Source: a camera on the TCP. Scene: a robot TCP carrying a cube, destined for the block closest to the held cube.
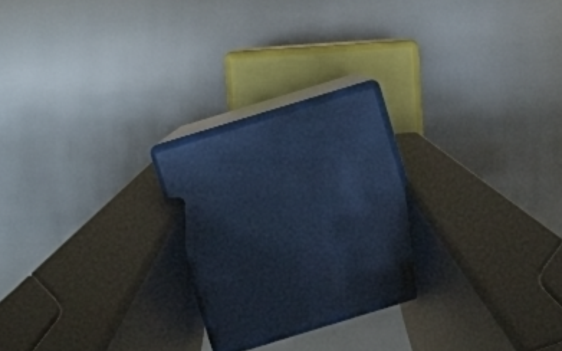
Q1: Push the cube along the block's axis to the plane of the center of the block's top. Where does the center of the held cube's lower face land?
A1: [294, 178]

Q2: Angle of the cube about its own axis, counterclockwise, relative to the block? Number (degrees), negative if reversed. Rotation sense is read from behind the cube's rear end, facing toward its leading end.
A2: +13

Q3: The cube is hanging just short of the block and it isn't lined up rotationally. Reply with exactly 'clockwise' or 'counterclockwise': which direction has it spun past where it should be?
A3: counterclockwise

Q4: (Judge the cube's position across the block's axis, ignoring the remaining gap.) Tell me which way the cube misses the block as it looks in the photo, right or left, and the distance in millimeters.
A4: Left, 5 millimeters

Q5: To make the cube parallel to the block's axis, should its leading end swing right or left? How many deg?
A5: 0°

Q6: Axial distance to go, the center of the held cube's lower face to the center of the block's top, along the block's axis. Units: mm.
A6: Unclear when looking along the axis: about 4 to 18 mm. A side view would settle it.

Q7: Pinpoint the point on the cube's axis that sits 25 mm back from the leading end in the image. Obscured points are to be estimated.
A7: [295, 219]

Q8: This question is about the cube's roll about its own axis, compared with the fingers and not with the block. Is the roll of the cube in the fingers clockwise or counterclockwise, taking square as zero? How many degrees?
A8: Counterclockwise, 13°

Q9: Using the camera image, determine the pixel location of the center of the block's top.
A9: [327, 142]

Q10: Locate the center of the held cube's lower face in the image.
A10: [294, 186]

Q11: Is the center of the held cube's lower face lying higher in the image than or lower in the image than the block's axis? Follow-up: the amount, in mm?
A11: Lower, 5 mm

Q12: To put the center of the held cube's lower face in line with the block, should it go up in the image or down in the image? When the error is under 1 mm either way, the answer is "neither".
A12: Up

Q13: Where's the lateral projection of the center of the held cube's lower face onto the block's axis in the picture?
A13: [329, 149]

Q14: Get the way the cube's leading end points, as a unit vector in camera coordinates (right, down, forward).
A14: [-0.02, -0.07, 1.00]

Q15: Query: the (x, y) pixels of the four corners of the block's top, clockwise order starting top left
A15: [222, 51], [419, 38], [430, 232], [236, 245]

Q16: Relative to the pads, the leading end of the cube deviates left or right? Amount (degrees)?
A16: 0°

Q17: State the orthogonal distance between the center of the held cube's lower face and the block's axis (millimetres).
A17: 7 mm
